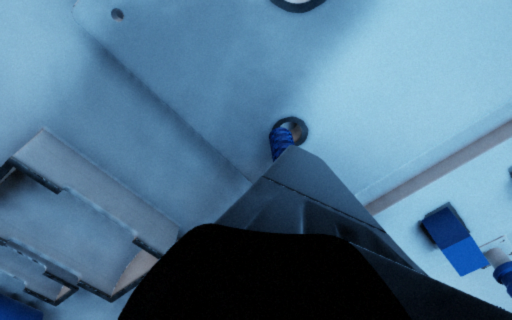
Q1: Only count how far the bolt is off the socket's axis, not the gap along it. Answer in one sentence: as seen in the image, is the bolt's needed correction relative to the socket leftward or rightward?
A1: Its needed correction is rightward.
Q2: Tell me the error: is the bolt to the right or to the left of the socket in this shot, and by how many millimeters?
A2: To the left, 3 millimeters
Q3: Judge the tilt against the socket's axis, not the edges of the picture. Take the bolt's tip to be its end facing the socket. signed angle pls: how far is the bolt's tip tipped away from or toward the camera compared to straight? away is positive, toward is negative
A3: -9°
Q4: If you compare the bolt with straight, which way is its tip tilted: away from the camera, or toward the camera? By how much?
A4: Toward the camera, 9 degrees
